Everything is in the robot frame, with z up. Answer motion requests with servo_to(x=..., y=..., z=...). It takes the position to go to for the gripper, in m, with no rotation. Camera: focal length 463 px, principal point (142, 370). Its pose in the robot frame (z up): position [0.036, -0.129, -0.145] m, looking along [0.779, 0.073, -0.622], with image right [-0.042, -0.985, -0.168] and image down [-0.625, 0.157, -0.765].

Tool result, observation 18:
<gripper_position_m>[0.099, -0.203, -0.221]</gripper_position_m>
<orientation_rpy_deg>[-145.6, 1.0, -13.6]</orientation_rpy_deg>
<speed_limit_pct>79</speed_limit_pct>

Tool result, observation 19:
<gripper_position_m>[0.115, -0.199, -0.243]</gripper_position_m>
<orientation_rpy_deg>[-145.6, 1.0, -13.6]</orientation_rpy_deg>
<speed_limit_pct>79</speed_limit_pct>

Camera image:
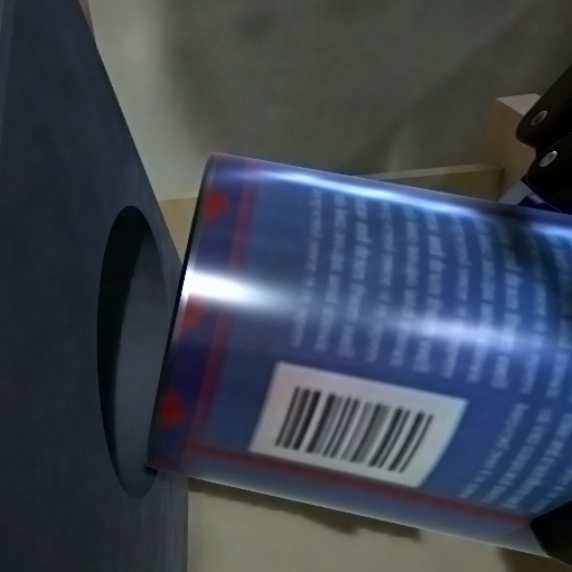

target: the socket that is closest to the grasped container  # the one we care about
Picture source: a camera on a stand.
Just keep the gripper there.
servo_to(x=0.115, y=-0.199, z=-0.243)
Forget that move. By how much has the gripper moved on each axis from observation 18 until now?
[0.016, 0.004, -0.022]
